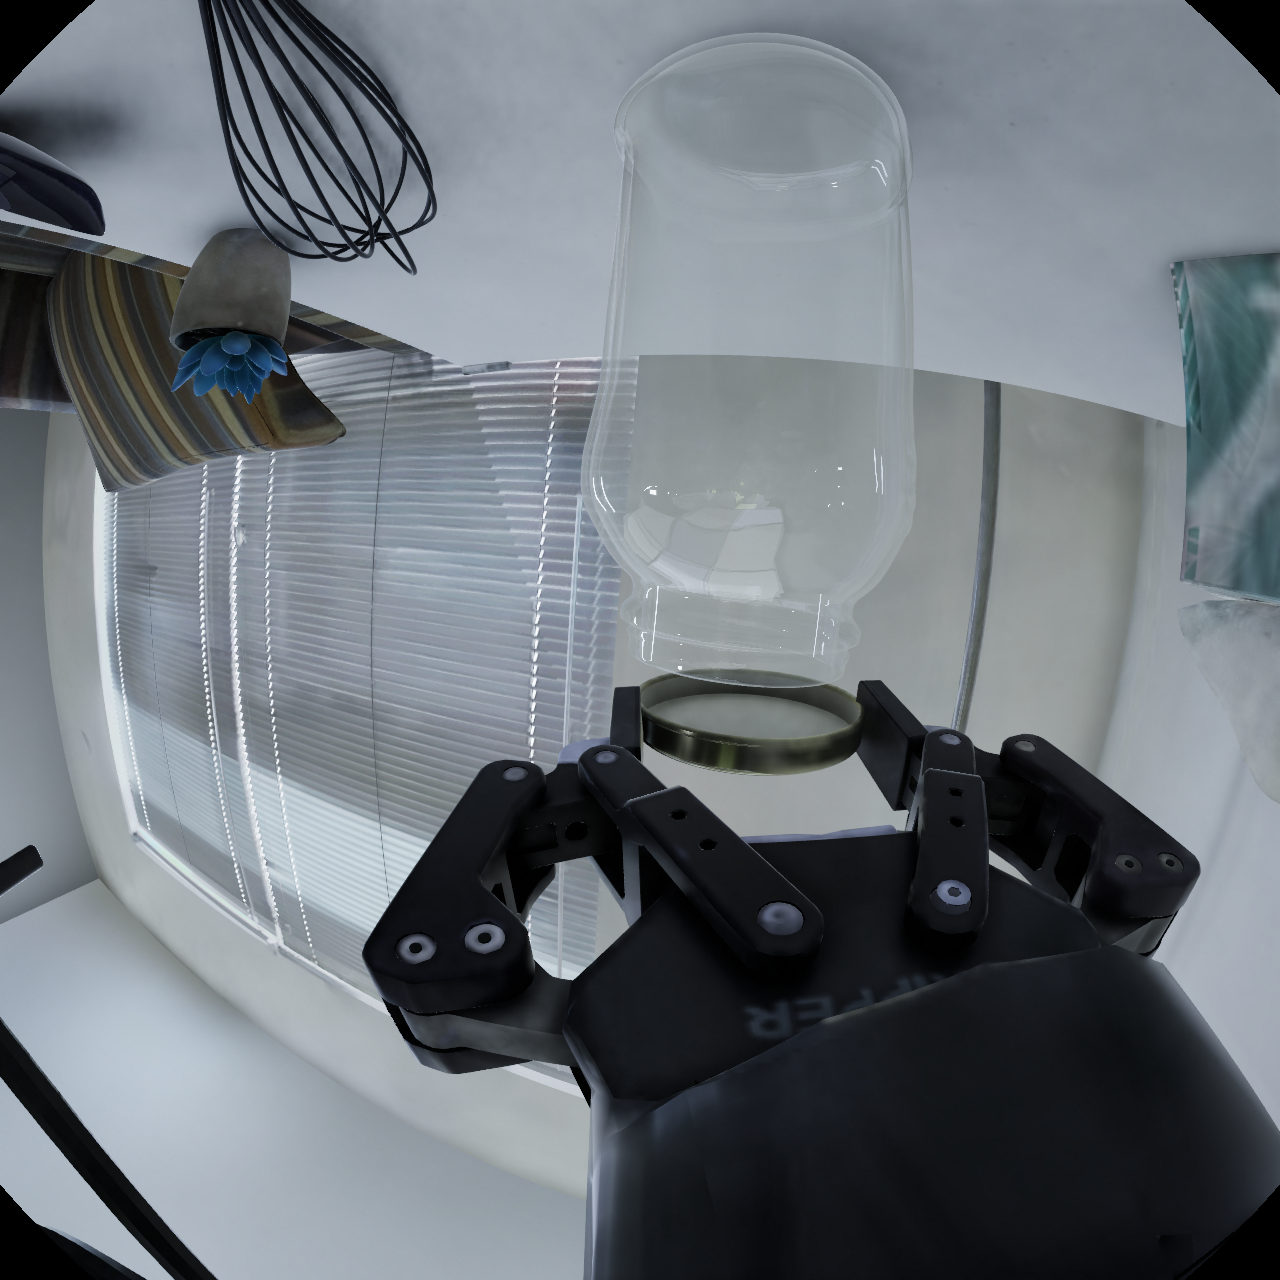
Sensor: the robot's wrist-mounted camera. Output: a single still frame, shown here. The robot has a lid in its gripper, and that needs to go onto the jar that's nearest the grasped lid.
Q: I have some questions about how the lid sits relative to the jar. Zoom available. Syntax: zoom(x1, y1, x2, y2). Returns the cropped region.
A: zoom(480, 460, 950, 930)
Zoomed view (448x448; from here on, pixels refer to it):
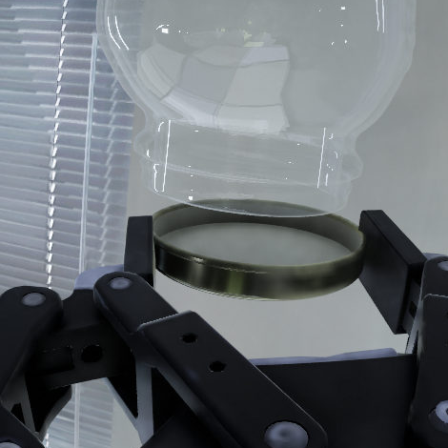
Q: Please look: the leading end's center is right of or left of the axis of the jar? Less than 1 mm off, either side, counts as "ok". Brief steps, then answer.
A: Leading end at [257, 225], jar at [244, 190]
Gap along the axis ≈ 12.3 mm
Pushed straight on, it lands at [262, 185]
Its miss has a component of 17.6 px right
Scale that way ≈ 3.47 px/mm
Offset = 17.6 / 3.47 = 5.1 mm
So: Right
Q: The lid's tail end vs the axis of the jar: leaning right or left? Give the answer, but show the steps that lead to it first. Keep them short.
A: Leading end at [257, 225]
10 mm back along its center line: [255, 257]
If it were straight, that would be at [253, 257]
The difference has a component of 1.5 px right
At about 3.26 px/mm, that's 1.5 / 3.26 = 0.5 mm
Its tail end leans asin(0.5 / 10) = 3° that way, so its leading end points left
So: Right
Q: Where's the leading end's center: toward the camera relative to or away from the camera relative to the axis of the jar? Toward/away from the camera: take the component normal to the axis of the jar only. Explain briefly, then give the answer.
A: Leading end at [257, 225], jar at [244, 190]
Gap along the axis ≈ 12.3 mm
Pushed straight on, it lands at [262, 185]
Its miss has a component of 6.7 px away from the camera
Scale that way ≈ 0.67 px/mm
Offset = 6.7 / 0.67 = 10.0 mm
So: Away
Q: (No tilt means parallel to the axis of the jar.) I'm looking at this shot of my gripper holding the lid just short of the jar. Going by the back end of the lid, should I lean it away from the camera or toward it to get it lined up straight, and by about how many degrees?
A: Toward the camera, 2°
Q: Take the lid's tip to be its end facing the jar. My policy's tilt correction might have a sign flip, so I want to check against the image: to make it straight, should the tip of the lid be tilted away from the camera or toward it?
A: The tip should be tilted away from the camera.
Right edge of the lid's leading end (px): [366, 233]
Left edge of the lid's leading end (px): [149, 217]
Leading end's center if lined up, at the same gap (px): [239, 232]
